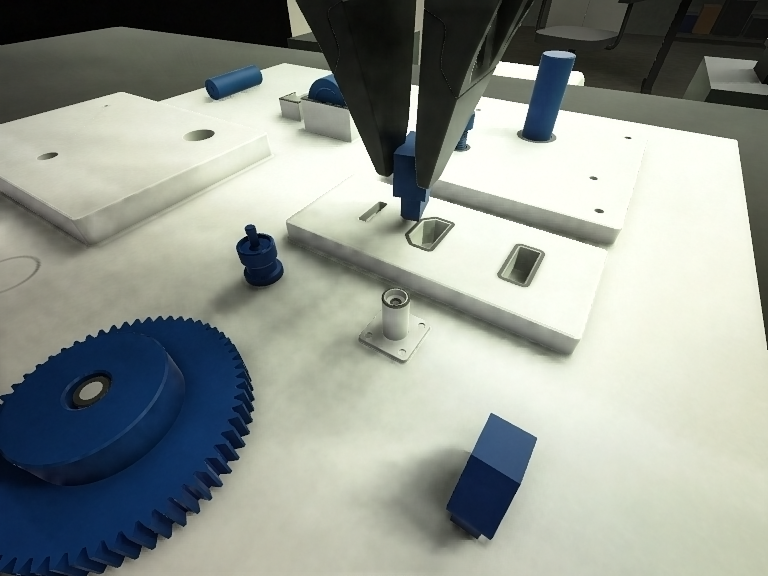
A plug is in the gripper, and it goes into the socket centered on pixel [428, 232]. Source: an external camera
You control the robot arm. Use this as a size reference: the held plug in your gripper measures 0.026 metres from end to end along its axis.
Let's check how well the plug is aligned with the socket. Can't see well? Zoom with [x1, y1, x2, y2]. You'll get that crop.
[350, 160, 460, 270]
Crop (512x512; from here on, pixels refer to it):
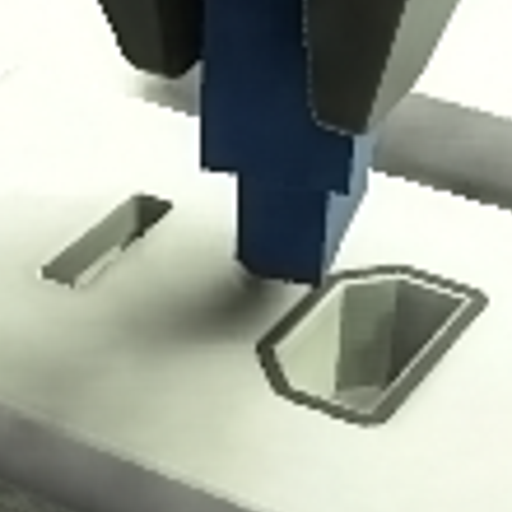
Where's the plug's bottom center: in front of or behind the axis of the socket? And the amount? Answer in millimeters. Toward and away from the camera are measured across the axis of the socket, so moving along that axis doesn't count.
behind, 7 mm
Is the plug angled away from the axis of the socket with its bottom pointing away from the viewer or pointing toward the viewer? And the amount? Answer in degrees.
toward, 0.1 degrees
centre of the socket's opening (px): (365, 336)
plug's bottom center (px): (300, 228)
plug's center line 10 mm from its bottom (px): (307, 121)
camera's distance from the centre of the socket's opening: 14.5 cm
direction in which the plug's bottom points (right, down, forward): [0.00, 0.72, 0.70]
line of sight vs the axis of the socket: 54.8 degrees
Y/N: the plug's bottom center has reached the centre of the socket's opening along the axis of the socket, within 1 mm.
no
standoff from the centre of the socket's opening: 6 mm
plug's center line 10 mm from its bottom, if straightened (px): (306, 121)
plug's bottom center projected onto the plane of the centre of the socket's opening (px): (297, 282)
